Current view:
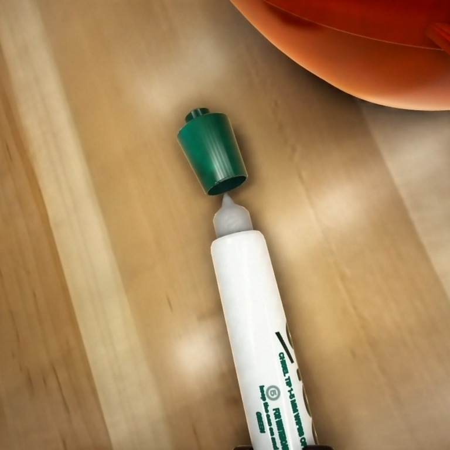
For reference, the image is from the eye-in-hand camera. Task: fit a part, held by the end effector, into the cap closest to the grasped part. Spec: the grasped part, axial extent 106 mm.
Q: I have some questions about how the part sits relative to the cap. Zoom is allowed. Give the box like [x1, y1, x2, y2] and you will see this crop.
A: [90, 110, 310, 330]
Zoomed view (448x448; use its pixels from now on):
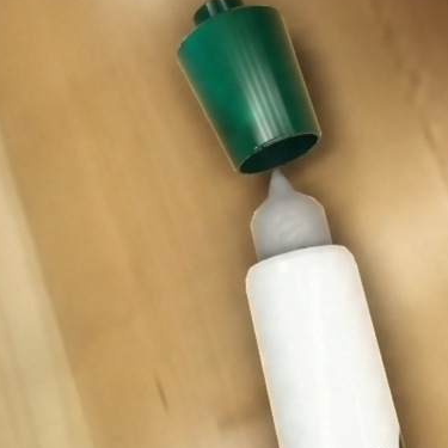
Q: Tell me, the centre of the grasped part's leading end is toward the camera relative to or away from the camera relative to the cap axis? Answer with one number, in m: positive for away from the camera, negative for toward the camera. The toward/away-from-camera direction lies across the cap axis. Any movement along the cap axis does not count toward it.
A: -0.0022
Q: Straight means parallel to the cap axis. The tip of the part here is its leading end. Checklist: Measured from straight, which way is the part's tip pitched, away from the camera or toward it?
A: The tip is pitched 4° away from the camera.
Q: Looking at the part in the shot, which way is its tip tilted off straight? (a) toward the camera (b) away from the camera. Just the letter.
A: b
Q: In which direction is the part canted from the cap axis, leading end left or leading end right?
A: right
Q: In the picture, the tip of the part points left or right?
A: right
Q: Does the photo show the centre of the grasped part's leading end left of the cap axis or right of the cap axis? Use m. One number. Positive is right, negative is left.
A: -0.0015
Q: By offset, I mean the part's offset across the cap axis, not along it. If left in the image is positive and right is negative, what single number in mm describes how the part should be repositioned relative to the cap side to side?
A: -1.5 mm
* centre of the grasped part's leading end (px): (276, 171)
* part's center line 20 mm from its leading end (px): (305, 292)
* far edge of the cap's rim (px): (283, 164)
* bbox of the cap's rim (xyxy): [239, 133, 318, 173]
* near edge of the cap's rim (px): (274, 142)
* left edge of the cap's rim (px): (239, 171)
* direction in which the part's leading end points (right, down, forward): [-0.22, -0.94, 0.24]
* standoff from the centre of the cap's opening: 0.0030 m
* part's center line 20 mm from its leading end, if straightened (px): (325, 286)
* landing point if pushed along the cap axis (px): (268, 154)
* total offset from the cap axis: 0.0027 m
